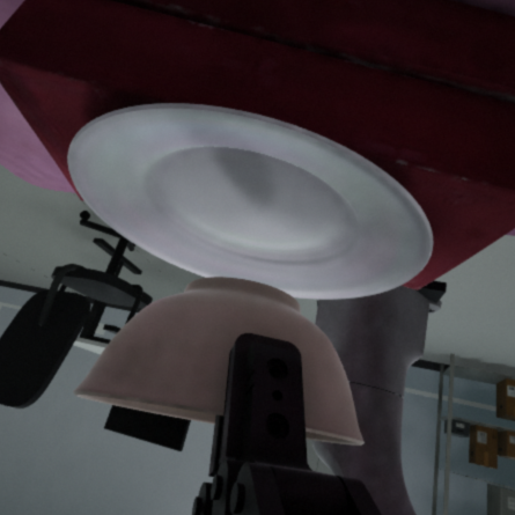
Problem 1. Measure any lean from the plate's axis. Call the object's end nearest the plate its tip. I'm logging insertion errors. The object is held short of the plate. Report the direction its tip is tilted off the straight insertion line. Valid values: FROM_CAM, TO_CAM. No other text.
FROM_CAM

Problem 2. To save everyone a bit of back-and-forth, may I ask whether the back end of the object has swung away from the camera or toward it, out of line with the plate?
Toward

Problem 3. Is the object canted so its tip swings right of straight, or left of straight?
Left

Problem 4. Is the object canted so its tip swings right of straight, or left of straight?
Left

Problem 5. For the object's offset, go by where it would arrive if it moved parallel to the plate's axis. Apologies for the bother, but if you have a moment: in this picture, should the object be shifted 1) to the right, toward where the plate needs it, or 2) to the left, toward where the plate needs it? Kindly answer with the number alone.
2
